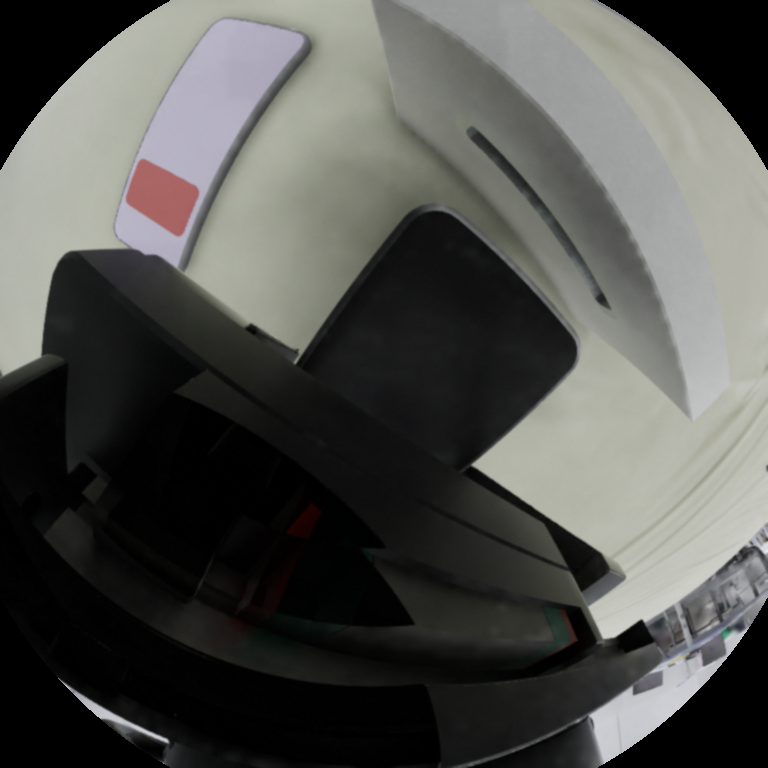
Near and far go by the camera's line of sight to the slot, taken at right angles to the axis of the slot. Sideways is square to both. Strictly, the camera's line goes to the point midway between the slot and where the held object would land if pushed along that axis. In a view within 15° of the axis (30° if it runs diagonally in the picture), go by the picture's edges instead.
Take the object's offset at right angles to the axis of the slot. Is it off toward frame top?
No
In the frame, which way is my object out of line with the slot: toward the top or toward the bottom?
bottom
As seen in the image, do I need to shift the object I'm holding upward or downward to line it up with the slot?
upward
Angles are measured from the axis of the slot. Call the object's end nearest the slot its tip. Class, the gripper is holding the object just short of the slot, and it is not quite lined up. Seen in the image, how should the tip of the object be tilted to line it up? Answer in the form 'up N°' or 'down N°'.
down 7°
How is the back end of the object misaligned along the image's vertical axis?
Tilted down
